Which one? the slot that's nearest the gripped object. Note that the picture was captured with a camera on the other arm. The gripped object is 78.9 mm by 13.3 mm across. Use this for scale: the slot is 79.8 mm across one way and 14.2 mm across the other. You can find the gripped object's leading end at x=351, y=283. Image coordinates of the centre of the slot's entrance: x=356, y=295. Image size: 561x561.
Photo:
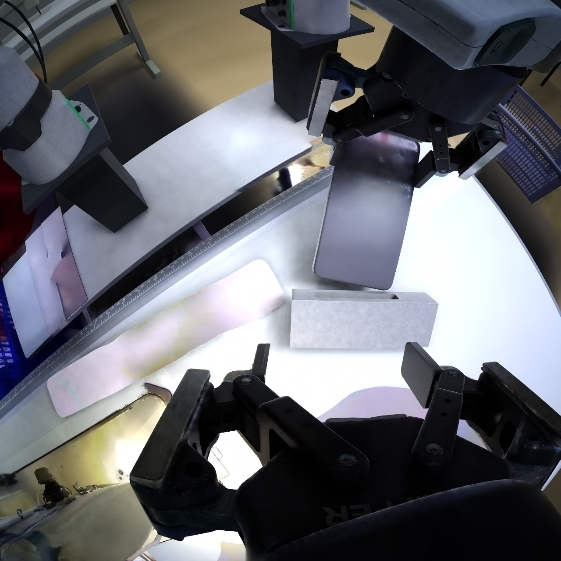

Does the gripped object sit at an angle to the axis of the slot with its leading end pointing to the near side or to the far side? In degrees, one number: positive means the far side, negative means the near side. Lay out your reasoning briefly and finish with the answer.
If it were straight, the gripped object would be seen about 72° from end-on
It's seen about 80° from end-on
Its back end leans 80 - 72 = 8° to the far side, so its leading end points to the near side
Answer: -8
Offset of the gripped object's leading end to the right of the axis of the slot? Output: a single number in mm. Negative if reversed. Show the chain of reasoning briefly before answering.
Leading end at x=351, y=283, slot at x=356, y=295
Gap along the axis ≈ 6.8 mm
Pushed straight in, it lands at x=350, y=290
Its miss has a component of 6.8 px left
Scale that way ≈ 1.06 px/mm
Offset = 6.8 / 1.06 = 6.4 mm
Answer: -6.4
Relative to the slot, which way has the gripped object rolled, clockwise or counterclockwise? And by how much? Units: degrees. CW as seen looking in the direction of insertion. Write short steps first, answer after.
Across its leading end, its midline runs from x=314, y=276 to x=385, y=290
Matched to the slot, that would run from x=314, y=275 to x=385, y=290
So it's rolled about 1° counterclockwise
Answer: counterclockwise, 1 deg
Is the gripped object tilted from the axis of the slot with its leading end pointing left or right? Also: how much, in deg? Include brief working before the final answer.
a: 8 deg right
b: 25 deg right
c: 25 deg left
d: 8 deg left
Leading end at x=351, y=283
50 mm back along its center line: x=363, y=231
If it were straight, that would be at x=356, y=230
The difference has a component of 7.6 px right
At about 1.08 px/mm, that's 7.6 / 1.08 = 7.0 mm
Its back end leans asin(7.0 / 50) = 8° that way, so its leading end points left
Answer: d
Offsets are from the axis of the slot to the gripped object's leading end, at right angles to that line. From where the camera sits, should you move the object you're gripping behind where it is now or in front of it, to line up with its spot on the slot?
In front
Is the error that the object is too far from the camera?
Yes
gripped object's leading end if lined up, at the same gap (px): x=357, y=288
